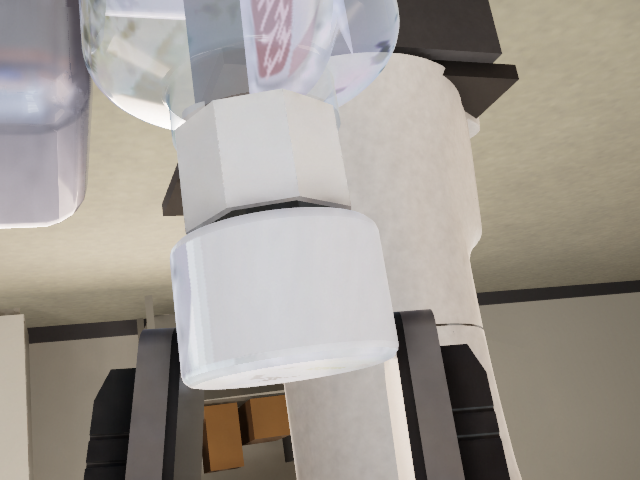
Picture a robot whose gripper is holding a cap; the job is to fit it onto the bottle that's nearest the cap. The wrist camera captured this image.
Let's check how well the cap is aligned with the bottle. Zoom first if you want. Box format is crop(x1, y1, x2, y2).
crop(130, 120, 420, 410)
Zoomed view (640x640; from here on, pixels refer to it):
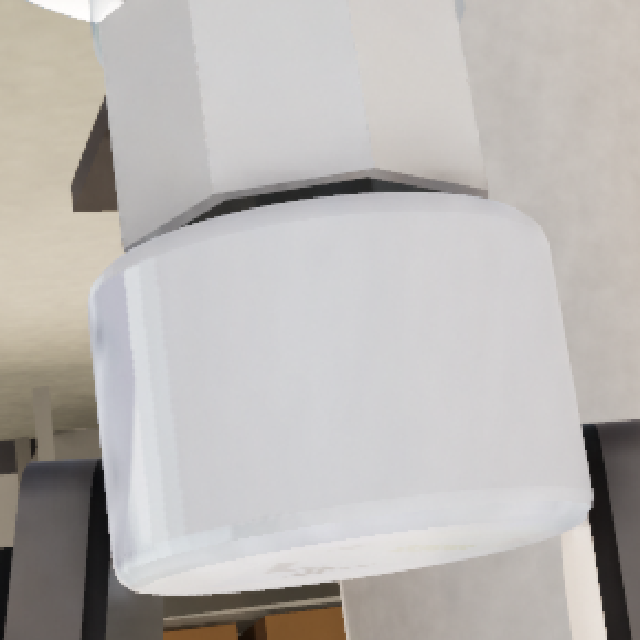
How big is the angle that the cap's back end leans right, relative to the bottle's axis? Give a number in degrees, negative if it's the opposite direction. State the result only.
0
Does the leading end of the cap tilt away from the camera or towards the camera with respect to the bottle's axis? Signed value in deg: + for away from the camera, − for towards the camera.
-3
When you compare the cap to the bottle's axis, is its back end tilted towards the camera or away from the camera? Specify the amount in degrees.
Away, 3°
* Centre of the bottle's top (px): (316, 245)
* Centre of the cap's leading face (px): (318, 261)
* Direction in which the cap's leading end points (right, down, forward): [-0.15, -0.95, 0.26]
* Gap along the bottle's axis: 1.3 mm
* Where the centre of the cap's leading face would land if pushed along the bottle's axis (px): (315, 244)
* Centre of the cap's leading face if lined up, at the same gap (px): (318, 261)
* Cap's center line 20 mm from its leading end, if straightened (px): (356, 536)
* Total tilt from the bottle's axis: 3°
